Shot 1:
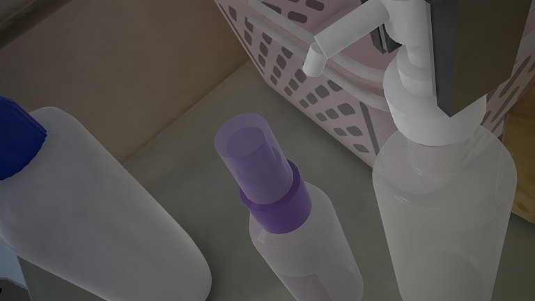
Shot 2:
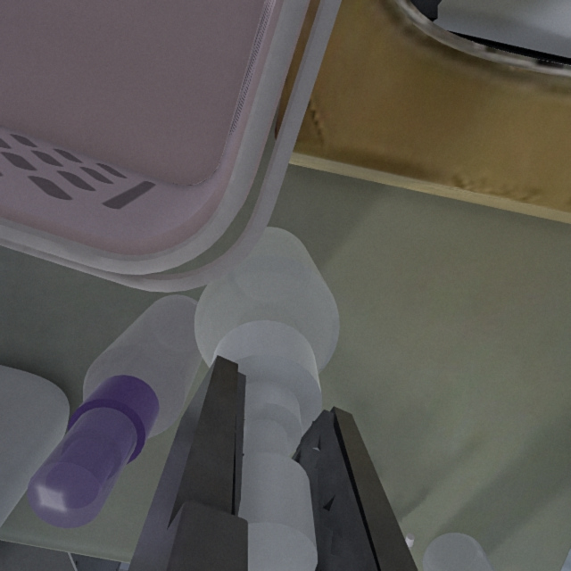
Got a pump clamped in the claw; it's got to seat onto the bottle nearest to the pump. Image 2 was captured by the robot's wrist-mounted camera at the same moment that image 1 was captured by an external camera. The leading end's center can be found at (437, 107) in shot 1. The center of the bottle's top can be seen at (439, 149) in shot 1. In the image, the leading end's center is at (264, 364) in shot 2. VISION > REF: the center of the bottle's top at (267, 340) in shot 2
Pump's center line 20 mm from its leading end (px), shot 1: (427, 67)
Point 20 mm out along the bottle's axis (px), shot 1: (438, 107)
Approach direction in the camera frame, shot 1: [0.32, 0.60, 0.74]
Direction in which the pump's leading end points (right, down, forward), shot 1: [0.45, 0.43, 0.79]
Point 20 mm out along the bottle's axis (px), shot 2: (266, 367)
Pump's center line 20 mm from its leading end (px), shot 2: (261, 421)
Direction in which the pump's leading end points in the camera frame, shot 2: [-0.01, -0.41, 0.91]
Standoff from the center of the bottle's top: 19 mm
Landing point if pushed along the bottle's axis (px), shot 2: (265, 338)
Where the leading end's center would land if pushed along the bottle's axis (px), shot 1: (438, 148)
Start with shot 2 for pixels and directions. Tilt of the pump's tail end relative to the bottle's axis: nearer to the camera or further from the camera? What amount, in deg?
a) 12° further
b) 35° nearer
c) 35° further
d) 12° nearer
a
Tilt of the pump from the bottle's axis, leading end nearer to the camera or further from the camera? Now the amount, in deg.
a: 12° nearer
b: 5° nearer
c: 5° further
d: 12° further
a
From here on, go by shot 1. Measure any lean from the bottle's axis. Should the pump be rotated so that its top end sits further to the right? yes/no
yes
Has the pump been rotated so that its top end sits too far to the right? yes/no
no
